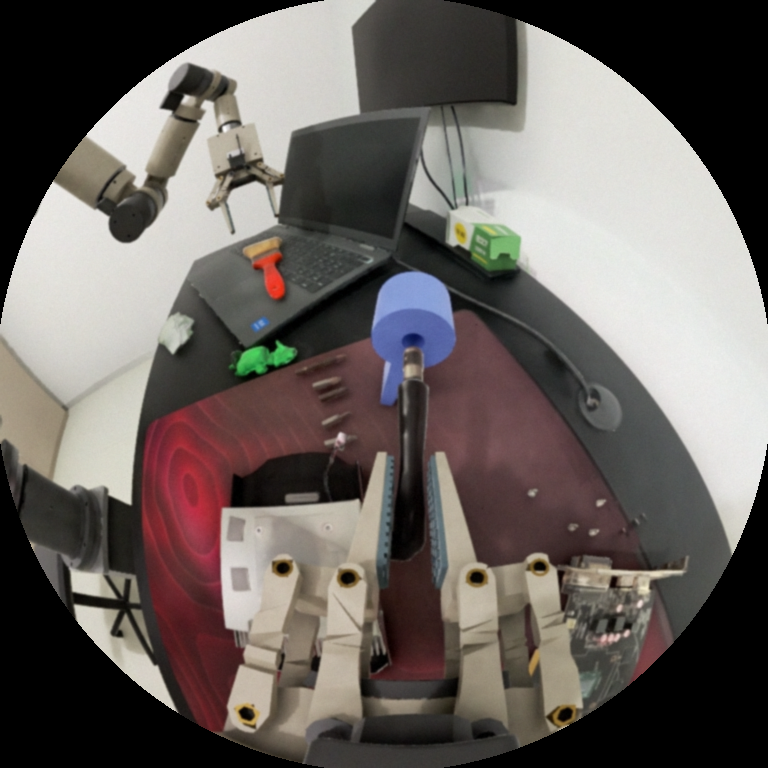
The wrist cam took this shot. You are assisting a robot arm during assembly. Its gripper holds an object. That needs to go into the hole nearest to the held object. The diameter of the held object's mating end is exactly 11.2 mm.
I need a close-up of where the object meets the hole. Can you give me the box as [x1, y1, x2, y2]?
[360, 300, 490, 430]
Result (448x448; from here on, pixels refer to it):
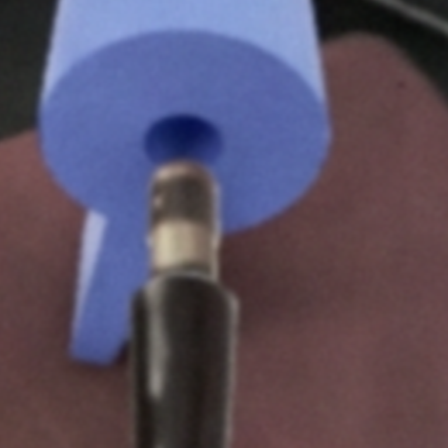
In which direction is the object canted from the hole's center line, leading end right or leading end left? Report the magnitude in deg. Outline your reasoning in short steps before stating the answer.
Leading end at (183, 176)
30 mm back along its center line: (180, 342)
If it were straight, that would be at (179, 327)
The difference has a component of 2.0 px right
At about 6.87 px/mm, that's 2.0 / 6.87 = 0.3 mm
Its back end leans asin(0.3 / 30) = 1° that way, so its leading end points left
Final answer: 1° left
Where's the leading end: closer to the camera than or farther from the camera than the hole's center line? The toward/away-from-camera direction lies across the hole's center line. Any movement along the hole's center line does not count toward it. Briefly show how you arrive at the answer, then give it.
Leading end at (183, 176), hole at (183, 144)
Gap along the axis ≈ 11.7 mm
Pushed straight in, it lands at (184, 127)
Its miss has a component of 16.4 px closer to the camera
Scale that way ≈ 4.16 px/mm
Offset = 16.4 / 4.16 = 3.9 mm
Final answer: closer
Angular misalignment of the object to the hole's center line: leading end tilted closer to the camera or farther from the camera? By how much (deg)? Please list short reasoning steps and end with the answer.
Leading end at (183, 176)
30 mm back along its center line: (180, 342)
If it were straight, that would be at (179, 327)
The difference has a component of 16.7 px farther from the camera
At about 3.86 px/mm, that's 16.7 / 3.86 = 4.3 mm
Its back end leans asin(4.3 / 30) = 8° that way, so its leading end points closer to the camera
Final answer: 8° closer
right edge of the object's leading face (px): (215, 177)
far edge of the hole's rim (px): (182, 172)
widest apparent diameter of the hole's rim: 81 px
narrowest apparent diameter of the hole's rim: 58 px
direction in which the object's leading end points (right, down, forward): [0.07, -0.88, 0.47]
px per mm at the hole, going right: 5.7
